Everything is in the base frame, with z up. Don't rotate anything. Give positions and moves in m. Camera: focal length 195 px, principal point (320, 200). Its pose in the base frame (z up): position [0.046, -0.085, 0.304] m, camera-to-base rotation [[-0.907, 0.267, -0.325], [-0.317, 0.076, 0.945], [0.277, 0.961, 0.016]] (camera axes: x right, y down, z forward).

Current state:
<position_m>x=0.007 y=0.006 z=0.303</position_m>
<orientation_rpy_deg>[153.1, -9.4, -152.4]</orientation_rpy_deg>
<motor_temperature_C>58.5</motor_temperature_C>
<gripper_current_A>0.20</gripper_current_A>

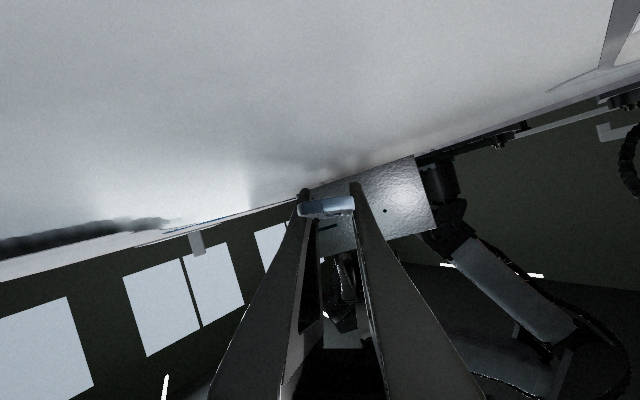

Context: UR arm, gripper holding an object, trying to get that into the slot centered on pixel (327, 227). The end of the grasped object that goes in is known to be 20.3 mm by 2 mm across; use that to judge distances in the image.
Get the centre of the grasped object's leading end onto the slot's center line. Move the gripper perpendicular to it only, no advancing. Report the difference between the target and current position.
x=0.017 y=0.010 z=0.012

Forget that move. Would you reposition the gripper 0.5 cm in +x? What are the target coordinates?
x=0.012 y=0.006 z=0.303
